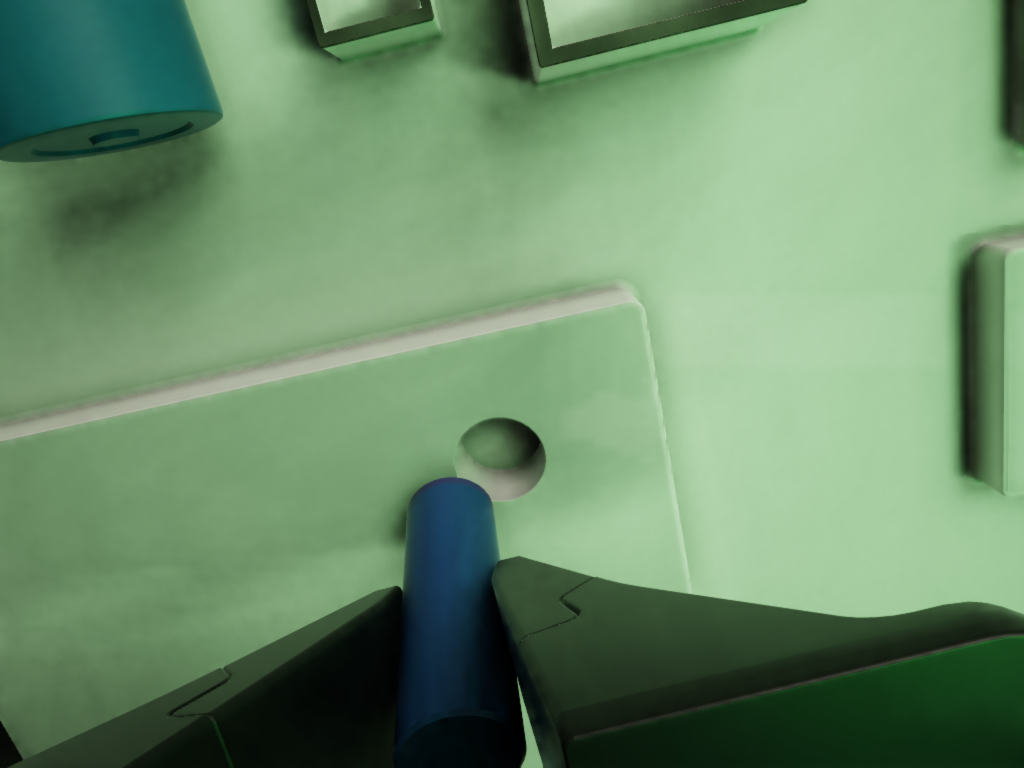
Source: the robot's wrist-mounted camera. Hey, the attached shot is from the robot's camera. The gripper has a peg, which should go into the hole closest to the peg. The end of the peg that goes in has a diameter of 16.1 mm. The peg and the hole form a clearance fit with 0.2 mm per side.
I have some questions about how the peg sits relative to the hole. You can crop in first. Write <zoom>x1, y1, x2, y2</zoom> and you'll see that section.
<zoom>150, 188, 730, 768</zoom>
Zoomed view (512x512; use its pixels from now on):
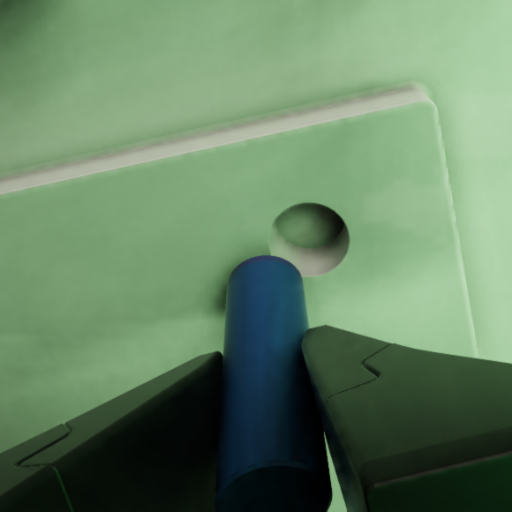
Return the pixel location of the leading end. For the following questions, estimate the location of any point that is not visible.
[265, 286]
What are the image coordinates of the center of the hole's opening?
[308, 240]
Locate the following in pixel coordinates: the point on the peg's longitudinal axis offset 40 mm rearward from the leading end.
[270, 444]
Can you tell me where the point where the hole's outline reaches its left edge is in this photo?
[268, 236]
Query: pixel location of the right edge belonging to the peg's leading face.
[302, 287]
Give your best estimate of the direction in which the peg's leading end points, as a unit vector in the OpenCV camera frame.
[-0.10, -0.42, 0.90]
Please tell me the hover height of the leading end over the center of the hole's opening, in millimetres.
2.2 mm
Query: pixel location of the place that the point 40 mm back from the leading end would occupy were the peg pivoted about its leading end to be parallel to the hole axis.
[241, 420]
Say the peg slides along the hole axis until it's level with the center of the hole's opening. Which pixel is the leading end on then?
[266, 281]
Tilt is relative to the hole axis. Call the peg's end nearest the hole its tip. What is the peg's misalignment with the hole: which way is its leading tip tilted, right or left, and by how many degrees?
Left, 7 degrees
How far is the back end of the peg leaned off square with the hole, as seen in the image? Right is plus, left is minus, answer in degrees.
7°
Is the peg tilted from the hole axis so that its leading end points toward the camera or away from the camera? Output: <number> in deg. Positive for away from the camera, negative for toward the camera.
-6
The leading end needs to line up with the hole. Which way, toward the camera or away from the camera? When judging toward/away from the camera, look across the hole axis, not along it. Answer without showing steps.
Toward
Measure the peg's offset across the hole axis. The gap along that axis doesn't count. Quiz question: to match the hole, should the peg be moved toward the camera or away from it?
Toward it
